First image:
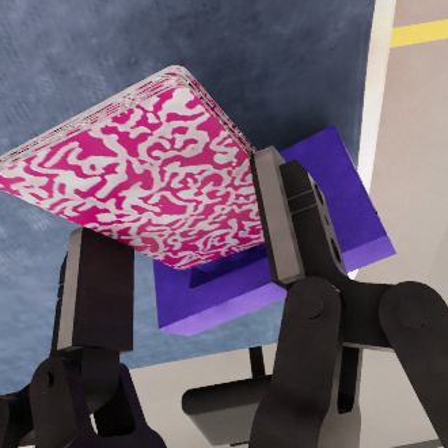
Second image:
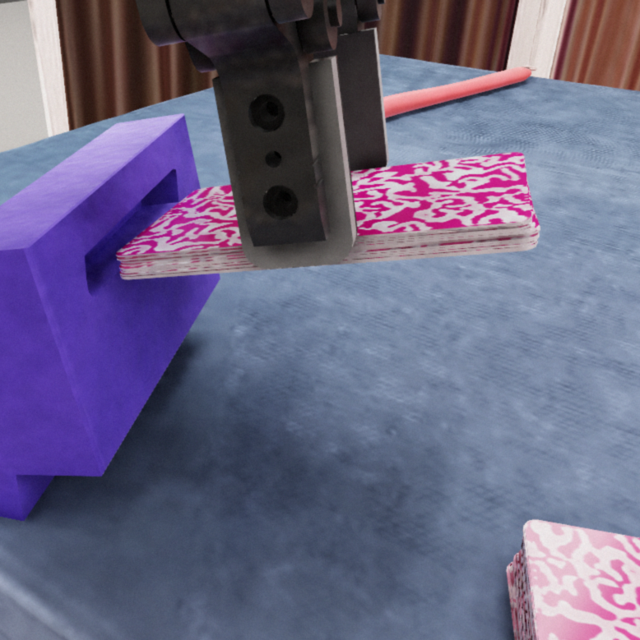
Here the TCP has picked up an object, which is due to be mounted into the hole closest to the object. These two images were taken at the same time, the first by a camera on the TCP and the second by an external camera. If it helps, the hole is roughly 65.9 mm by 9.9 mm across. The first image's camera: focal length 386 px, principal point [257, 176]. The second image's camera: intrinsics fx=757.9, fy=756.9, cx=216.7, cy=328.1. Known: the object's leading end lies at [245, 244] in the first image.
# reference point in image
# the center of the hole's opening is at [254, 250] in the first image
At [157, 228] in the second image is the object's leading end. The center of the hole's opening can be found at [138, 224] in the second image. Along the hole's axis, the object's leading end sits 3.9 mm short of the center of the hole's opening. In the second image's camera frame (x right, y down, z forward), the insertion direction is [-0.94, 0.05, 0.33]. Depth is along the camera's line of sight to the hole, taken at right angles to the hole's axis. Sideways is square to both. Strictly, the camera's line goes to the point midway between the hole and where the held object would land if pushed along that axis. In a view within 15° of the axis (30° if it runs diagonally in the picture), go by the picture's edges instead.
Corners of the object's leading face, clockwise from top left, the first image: [187, 259], [307, 215], [310, 227], [188, 270]
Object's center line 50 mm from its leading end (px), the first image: [171, 195]
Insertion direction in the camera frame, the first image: [0.43, 0.44, 0.79]
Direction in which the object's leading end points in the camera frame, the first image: [0.42, 0.44, 0.79]
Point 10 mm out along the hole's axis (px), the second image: [175, 221]
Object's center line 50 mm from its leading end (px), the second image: [352, 209]
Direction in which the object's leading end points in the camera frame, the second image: [-0.94, 0.05, 0.34]
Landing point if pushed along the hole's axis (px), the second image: [143, 230]
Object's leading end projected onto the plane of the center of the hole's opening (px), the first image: [249, 247]
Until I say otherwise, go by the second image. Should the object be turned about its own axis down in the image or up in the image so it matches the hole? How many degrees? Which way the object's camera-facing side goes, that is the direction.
Down, 4 degrees
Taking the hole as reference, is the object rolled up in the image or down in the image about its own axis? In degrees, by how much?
Up, 4 degrees
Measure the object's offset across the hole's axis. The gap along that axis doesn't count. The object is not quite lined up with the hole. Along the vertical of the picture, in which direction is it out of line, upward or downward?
Downward
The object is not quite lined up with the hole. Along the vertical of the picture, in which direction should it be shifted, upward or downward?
Upward
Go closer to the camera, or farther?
Closer.
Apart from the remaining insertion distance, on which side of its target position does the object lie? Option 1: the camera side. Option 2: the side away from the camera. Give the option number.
2
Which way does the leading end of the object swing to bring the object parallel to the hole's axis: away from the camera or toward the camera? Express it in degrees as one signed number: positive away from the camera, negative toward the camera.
-1
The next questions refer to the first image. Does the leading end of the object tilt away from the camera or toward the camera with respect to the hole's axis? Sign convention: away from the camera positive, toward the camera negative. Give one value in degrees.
1
